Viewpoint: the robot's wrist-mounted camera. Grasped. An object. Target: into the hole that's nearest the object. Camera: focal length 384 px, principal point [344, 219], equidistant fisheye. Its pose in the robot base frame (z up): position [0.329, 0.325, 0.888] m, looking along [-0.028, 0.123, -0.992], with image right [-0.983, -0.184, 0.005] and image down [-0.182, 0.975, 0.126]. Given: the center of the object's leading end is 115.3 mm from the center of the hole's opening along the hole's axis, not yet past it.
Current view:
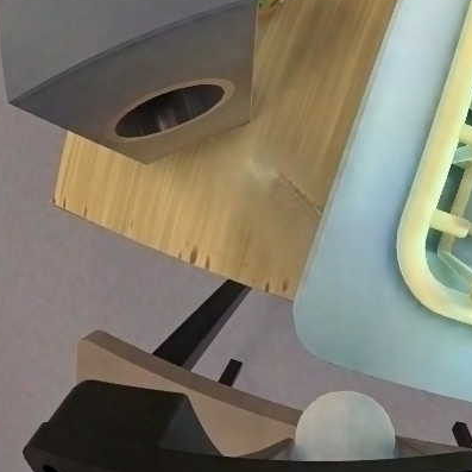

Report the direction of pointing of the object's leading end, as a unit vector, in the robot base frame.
[0.13, -0.98, 0.15]
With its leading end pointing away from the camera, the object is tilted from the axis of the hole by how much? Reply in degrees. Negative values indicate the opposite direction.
-16
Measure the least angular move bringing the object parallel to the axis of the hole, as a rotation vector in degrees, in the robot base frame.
[8, 5, 24]
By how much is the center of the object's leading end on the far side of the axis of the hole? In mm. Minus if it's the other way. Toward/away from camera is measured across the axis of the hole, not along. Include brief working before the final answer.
Leading end at [348, 404], hole at [169, 112]
Gap along the axis ≈ 115.3 mm
Pushed straight in, it lands at [216, 85]
Its miss has a component of 8.8 px towards the camera
Scale that way ≈ 0.94 px/mm
Offset = 8.8 / 0.94 = 9.4 mm
Answer: -9.4
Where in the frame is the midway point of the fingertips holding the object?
[339, 445]
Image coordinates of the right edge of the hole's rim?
[224, 91]
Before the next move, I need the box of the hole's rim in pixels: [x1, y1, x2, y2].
[114, 84, 223, 137]
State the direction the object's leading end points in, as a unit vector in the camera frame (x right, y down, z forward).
[0.05, -0.96, -0.27]
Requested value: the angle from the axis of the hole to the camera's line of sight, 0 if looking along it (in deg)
73°
